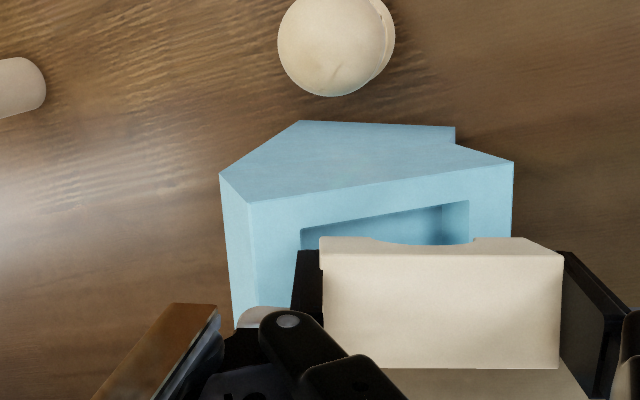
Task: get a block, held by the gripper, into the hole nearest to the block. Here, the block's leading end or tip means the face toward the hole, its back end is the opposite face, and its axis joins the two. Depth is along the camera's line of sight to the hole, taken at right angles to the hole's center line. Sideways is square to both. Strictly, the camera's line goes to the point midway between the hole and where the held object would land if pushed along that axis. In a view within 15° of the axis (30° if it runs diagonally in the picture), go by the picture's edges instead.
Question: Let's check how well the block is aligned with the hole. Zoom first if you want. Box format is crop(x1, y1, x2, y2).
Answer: crop(120, 10, 510, 400)
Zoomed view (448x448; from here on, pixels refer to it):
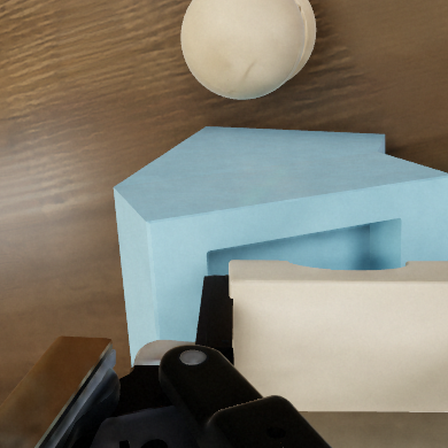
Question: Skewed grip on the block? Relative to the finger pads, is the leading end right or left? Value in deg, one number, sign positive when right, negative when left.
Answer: 0
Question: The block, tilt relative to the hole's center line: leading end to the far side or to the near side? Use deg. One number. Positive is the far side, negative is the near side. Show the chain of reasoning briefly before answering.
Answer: If it were straight, the block would be seen about 38° from end-on
It's seen about 17° from end-on
Its back end leans 38 - 17 = 21° to the near side, so its leading end points to the far side
Answer: 21
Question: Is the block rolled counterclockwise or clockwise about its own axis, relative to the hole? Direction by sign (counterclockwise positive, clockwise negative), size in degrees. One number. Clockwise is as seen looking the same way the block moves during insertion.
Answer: -5
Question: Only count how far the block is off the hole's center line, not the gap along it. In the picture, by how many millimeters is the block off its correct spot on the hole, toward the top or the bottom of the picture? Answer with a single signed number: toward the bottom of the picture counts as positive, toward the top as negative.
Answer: +1.4 mm
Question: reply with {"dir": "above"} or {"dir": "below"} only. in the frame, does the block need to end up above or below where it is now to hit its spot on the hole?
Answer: {"dir": "above"}
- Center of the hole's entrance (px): x=309, y=282
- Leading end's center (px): x=345, y=315
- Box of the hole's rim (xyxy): [206, 217, 401, 351]
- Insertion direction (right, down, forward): [-0.35, -0.25, 0.90]
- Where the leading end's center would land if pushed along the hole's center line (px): x=305, y=285
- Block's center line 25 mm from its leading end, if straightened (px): x=401, y=357
